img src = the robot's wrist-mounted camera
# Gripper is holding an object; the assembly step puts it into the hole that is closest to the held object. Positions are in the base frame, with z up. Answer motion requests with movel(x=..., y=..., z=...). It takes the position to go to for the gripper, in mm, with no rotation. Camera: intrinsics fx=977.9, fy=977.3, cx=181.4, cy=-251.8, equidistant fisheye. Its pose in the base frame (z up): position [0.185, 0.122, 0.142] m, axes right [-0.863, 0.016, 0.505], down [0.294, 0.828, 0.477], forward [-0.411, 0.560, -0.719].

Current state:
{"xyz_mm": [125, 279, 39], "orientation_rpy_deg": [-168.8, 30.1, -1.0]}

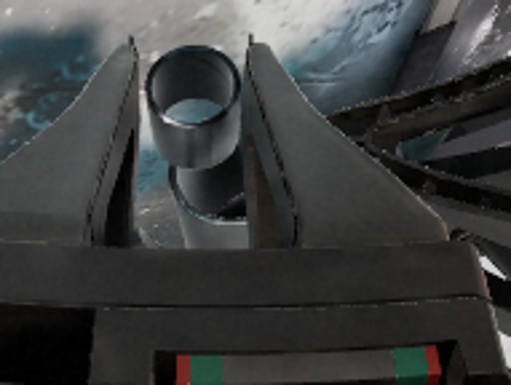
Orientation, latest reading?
[-168.8, 30.1, -1.0]
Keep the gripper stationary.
movel(x=125, y=279, z=39)
